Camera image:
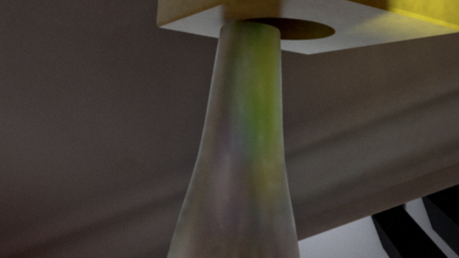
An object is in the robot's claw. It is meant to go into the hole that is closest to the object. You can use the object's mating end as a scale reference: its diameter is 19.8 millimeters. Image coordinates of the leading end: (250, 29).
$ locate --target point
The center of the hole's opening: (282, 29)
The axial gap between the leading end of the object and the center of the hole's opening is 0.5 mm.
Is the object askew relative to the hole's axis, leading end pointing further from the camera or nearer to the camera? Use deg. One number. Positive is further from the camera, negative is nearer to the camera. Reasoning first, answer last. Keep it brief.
If it were straight, the object would be seen about 78° from end-on
It's seen about 75° from end-on
Its rear end leans 78 - 75 = 3° nearer to the camera, so its leading end points further from the camera
Answer: 3
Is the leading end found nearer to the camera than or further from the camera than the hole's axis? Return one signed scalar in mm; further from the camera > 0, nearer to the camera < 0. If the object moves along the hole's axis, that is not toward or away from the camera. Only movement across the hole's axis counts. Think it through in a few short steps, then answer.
Leading end at (250, 29), hole at (282, 29)
Gap along the axis ≈ 0.5 mm
Pushed straight in, it lands at (250, 27)
Its miss has a component of 0.8 px nearer to the camera
Scale that way ≈ 1.05 px/mm
Offset = 0.8 / 1.05 = 0.8 mm
Answer: -0.8
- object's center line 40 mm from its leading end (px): (236, 233)
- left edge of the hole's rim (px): (230, 26)
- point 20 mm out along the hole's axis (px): (275, 130)
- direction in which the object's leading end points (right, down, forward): [0.07, -0.99, 0.07]
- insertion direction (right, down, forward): [0.07, -1.00, 0.02]
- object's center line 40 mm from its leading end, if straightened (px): (235, 231)
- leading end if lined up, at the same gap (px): (282, 32)
